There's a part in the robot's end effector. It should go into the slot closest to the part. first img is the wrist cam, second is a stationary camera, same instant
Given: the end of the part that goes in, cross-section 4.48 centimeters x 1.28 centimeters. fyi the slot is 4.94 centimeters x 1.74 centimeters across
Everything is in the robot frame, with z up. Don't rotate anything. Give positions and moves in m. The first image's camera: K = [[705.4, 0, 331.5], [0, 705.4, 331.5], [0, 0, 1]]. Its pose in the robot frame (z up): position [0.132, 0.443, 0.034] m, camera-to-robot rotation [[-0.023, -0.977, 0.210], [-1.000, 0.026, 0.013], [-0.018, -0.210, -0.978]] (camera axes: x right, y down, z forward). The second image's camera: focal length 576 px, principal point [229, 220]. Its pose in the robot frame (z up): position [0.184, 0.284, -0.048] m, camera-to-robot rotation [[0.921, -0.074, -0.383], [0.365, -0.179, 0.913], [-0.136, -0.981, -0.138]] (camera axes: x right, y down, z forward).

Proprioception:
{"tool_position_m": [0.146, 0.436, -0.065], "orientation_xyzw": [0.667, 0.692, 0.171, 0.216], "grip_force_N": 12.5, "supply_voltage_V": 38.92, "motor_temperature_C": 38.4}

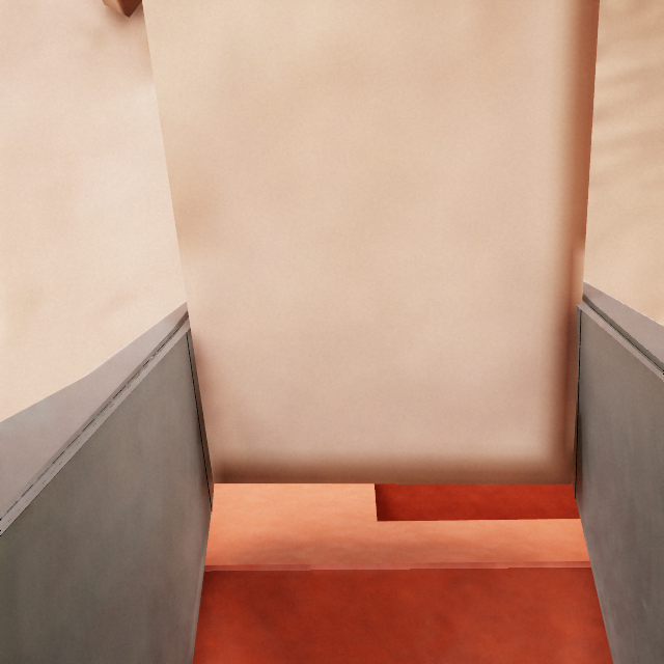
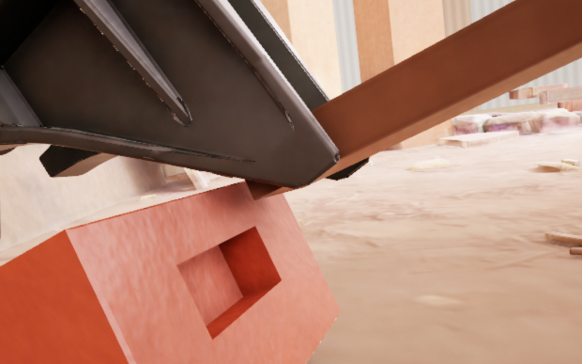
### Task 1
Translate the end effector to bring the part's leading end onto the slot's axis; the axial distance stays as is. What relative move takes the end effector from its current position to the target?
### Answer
[0.007, -0.024, -0.018]
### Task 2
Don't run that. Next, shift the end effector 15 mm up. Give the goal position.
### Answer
[0.146, 0.436, -0.050]
